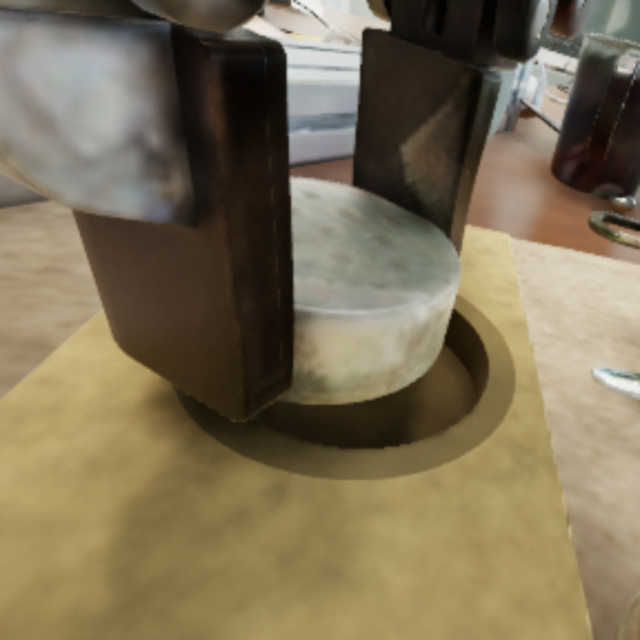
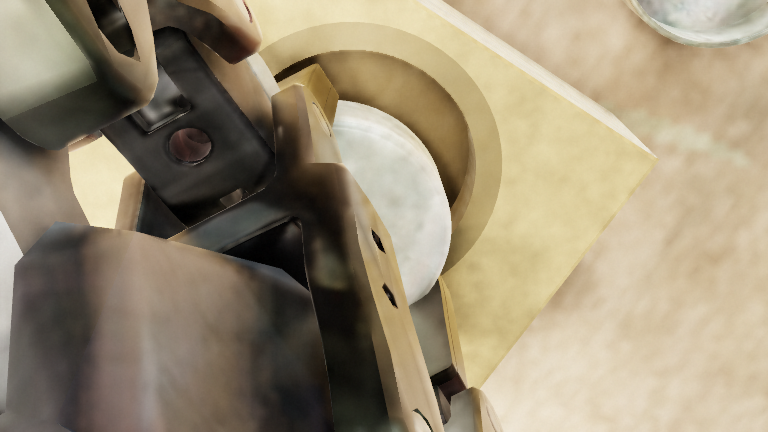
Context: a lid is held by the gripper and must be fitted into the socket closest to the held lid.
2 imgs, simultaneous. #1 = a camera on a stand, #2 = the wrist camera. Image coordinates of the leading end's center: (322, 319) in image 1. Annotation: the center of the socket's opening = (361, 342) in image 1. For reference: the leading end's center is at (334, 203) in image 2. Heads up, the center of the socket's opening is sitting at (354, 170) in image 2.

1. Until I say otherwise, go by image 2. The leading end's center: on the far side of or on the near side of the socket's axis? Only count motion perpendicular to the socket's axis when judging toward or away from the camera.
far side
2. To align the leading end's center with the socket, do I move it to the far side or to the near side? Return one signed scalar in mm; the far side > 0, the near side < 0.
-5.3
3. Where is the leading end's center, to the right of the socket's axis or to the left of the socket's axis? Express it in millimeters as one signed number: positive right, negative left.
-4.0
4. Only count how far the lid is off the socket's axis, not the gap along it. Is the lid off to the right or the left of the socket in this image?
The left
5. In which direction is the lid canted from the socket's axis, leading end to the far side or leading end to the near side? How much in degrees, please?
1 deg to the far side
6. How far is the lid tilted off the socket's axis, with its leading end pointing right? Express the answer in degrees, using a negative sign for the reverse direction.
0
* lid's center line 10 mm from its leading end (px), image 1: (326, 266)
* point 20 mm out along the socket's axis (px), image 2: (356, 210)
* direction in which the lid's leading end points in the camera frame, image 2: [-0.05, -0.36, 0.93]
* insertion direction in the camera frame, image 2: [-0.05, -0.38, 0.92]
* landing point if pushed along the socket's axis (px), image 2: (334, 197)
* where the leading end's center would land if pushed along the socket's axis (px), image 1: (322, 334)
